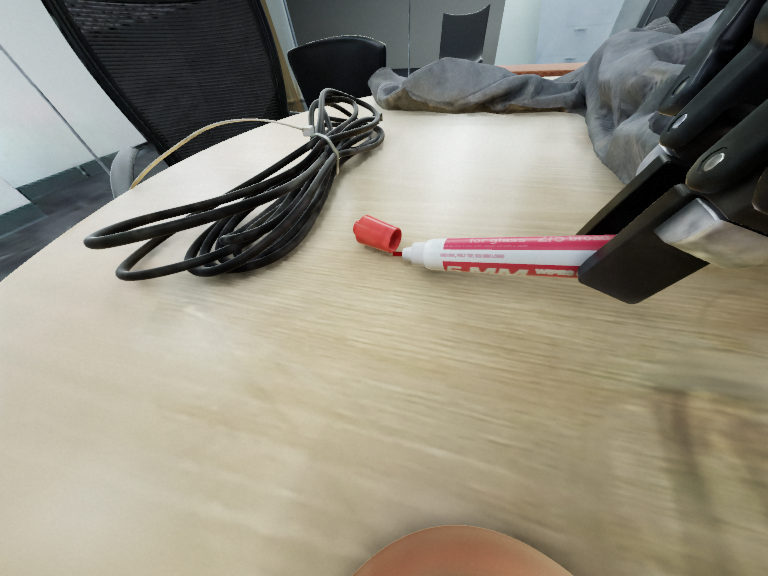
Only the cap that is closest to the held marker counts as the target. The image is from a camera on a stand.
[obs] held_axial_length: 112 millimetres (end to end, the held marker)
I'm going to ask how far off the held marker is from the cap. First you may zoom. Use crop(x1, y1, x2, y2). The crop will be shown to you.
crop(340, 210, 440, 310)
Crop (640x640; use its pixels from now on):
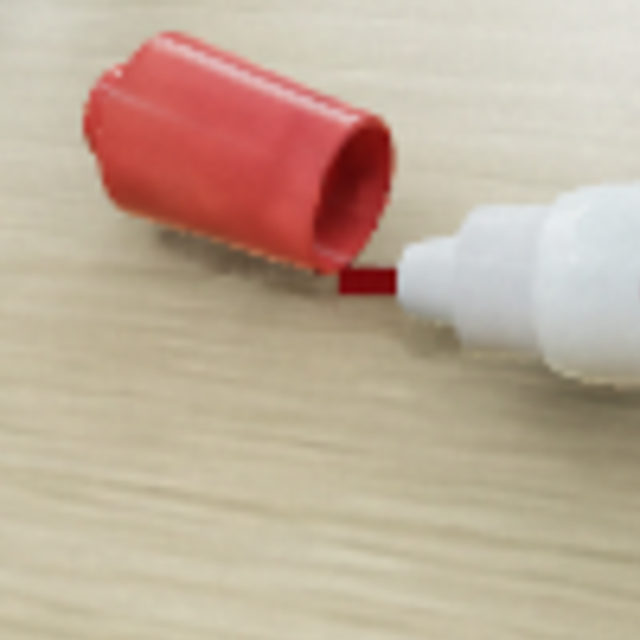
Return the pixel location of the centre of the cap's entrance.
(352, 197)
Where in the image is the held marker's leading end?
(343, 280)
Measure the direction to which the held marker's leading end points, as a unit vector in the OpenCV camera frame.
[-0.87, -0.09, 0.49]
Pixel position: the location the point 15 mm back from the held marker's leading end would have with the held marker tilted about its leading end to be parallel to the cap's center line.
(488, 337)
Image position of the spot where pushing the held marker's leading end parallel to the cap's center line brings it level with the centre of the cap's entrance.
(309, 266)
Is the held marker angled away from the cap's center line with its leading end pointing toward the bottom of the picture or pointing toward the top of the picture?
down
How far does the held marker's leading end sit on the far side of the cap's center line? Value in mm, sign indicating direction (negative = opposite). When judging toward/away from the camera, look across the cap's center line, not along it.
-3.3
